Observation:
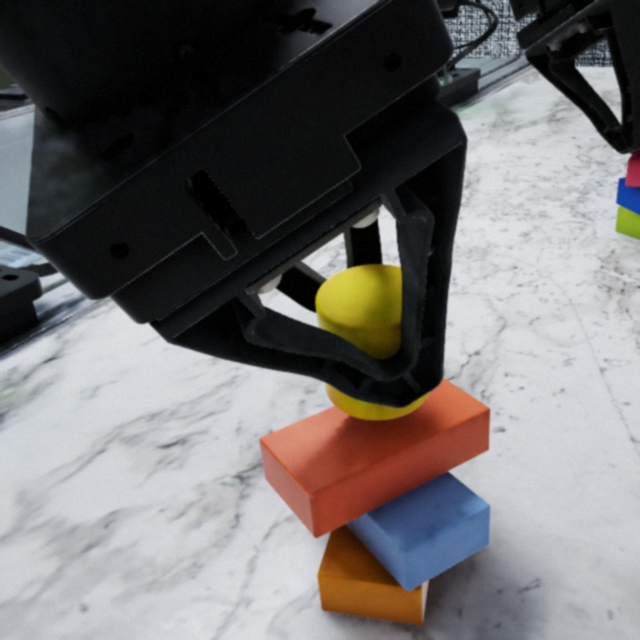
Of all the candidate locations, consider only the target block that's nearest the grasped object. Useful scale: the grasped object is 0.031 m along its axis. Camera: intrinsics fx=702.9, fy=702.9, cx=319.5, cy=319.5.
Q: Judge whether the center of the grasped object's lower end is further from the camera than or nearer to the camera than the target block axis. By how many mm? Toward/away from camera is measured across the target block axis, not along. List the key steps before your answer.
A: Lower end at [378, 384], target block at [375, 422]
Gap along the axis ≈ 9.9 mm
Pushed straight on, it lands at [379, 413]
Its miss has a component of 9.4 px further from the camera
Scale that way ≈ 2.1 px/mm
Offset = 9.4 / 2.1 = 4.5 mm
Answer: Further, 4.5 mm

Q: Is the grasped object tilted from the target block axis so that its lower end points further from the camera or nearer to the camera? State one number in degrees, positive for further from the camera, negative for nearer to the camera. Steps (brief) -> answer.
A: Lower end at [378, 384]
30 mm back along its center line: [373, 296]
If it were straight, that would be at [372, 288]
The difference has a component of 7.5 px nearer to the camera
At about 1.71 px/mm, that's 7.5 / 1.71 = 4.4 mm
Its upper end leans asin(4.4 / 30) = 8° that way, so its lower end points further from the camera
Answer: 8

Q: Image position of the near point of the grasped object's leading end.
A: [380, 422]

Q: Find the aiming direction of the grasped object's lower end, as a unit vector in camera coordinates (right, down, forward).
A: [0.09, 0.80, 0.59]

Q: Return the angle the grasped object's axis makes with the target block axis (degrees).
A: 8 degrees
